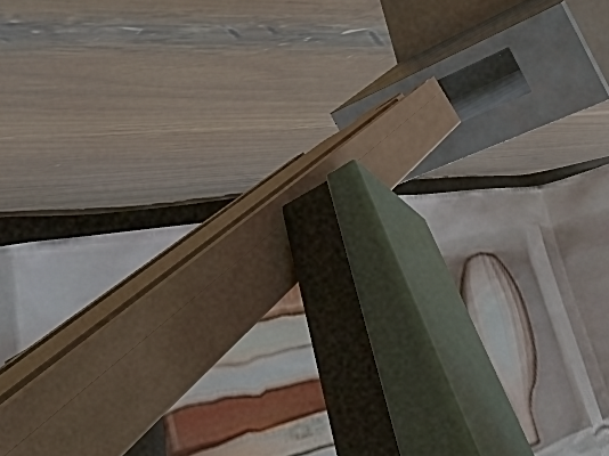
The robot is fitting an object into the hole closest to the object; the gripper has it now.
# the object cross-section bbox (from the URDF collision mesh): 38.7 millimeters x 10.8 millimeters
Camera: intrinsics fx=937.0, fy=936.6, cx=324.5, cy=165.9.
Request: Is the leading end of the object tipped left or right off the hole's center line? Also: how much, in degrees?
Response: 4° left

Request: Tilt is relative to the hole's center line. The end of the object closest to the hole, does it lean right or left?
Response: It leans left.

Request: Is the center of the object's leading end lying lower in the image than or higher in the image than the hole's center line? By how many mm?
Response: 2 mm higher

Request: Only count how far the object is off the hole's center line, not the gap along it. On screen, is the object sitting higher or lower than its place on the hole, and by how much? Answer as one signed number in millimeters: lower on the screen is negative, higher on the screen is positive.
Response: +2 mm

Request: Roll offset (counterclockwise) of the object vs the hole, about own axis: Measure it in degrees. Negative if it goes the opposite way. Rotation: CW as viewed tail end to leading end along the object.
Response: 4

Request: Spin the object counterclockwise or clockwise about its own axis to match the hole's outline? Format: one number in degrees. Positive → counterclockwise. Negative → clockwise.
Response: -4

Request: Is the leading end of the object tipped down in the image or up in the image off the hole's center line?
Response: Down

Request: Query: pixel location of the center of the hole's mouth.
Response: [449, 101]

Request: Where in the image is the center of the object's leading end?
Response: [400, 118]

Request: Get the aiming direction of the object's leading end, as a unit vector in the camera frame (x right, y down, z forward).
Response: [0.41, -0.32, 0.86]

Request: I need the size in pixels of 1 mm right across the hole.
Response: 3.9

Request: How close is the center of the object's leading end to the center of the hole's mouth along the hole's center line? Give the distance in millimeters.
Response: 20 mm

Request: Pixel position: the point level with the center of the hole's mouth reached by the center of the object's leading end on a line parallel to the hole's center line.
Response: [433, 90]

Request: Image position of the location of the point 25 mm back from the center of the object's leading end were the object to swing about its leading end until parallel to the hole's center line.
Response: [350, 160]
